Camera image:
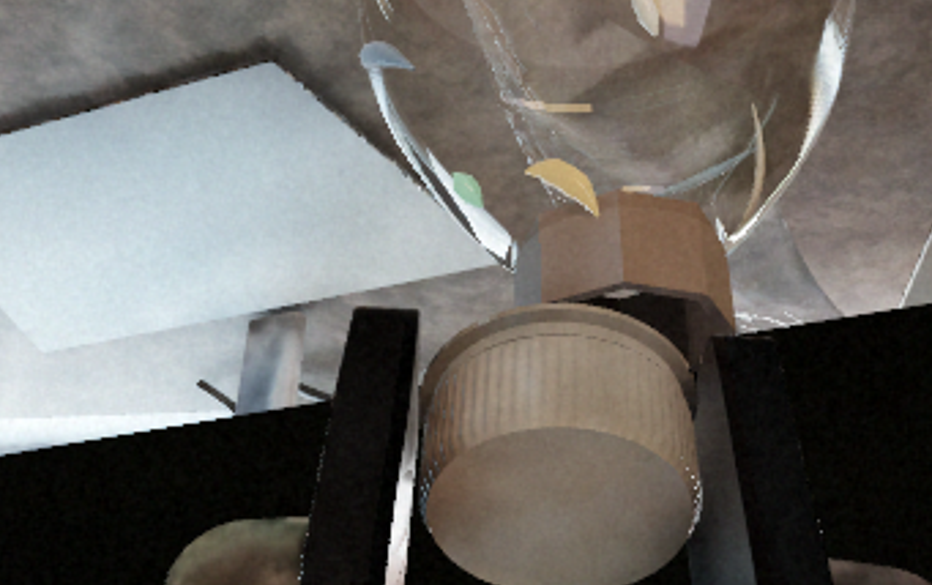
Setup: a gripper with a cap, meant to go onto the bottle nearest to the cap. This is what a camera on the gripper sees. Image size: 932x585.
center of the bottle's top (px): (624, 339)
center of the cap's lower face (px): (557, 405)
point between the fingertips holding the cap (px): (557, 381)
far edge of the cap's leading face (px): (564, 495)
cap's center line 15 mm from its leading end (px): (558, 513)
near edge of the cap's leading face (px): (549, 301)
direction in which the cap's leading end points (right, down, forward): [0.05, -0.65, 0.75]
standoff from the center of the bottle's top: 7 mm
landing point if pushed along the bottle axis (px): (555, 348)
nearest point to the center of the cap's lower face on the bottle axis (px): (628, 396)

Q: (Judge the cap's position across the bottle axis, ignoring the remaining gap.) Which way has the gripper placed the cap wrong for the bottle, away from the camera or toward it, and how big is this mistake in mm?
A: Away from the camera, 1 mm.

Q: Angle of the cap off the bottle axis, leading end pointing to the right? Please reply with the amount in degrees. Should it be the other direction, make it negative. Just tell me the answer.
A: 0

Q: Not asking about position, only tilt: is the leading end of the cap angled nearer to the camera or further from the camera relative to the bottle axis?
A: further

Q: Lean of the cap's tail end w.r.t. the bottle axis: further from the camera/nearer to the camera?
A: nearer
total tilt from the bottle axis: 18 degrees
